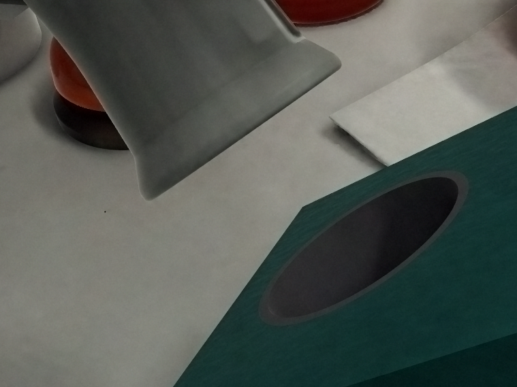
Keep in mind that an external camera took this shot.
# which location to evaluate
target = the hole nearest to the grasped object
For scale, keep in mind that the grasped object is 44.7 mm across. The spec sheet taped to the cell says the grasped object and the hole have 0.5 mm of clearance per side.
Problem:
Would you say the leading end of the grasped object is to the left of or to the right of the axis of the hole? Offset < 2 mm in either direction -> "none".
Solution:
Left

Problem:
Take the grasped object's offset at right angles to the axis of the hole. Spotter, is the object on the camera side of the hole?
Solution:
Yes

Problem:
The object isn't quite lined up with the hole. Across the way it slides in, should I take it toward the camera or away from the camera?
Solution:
away

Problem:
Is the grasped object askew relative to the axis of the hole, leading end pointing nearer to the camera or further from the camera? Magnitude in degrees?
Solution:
Nearer, 8°

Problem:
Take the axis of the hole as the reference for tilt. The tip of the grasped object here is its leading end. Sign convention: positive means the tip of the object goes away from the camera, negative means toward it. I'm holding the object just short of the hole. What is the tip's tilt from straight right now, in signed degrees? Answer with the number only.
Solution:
-8
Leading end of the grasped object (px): (245, 134)
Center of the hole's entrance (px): (360, 244)
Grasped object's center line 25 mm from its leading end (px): (163, 17)
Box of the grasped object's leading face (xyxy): [148, 66, 343, 203]
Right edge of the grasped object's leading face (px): (343, 66)
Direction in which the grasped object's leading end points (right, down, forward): [0.55, 0.79, 0.27]
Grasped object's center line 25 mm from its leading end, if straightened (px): (162, 16)
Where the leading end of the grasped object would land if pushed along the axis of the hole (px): (337, 264)
